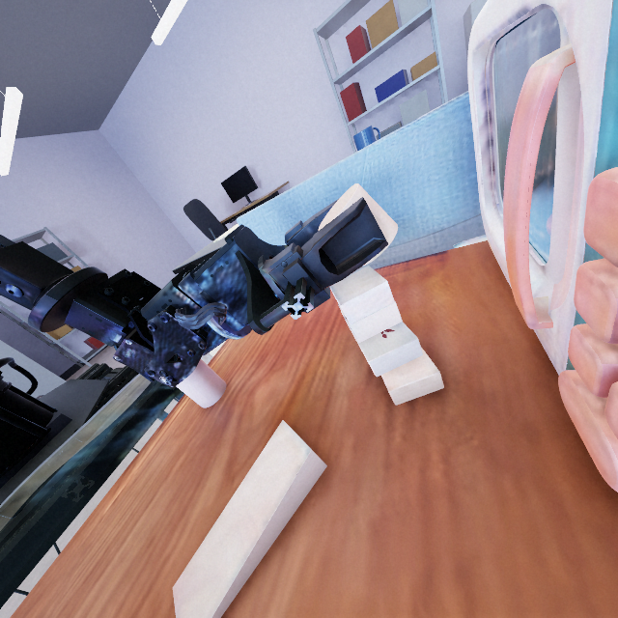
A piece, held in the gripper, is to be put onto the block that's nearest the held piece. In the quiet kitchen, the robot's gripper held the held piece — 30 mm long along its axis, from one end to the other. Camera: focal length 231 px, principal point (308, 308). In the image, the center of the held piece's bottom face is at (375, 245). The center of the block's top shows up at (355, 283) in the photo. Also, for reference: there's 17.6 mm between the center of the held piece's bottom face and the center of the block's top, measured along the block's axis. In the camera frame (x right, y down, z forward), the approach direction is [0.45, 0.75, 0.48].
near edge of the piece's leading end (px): (381, 254)
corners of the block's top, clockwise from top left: (328, 284), (367, 263), (388, 280), (340, 305)
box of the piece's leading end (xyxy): [355, 223, 398, 266]
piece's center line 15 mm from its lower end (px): (356, 227)
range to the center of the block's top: 14.6 cm
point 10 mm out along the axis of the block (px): (349, 269)
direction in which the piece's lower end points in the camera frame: [0.77, 0.56, 0.32]
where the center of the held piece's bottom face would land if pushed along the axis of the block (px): (384, 271)
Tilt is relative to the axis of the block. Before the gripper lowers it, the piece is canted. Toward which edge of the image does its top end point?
Left
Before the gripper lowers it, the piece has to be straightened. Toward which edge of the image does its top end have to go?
Right
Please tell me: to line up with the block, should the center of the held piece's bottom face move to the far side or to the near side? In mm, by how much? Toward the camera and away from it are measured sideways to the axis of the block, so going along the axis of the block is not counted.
0.3 mm to the far side
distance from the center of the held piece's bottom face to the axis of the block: 18.6 mm
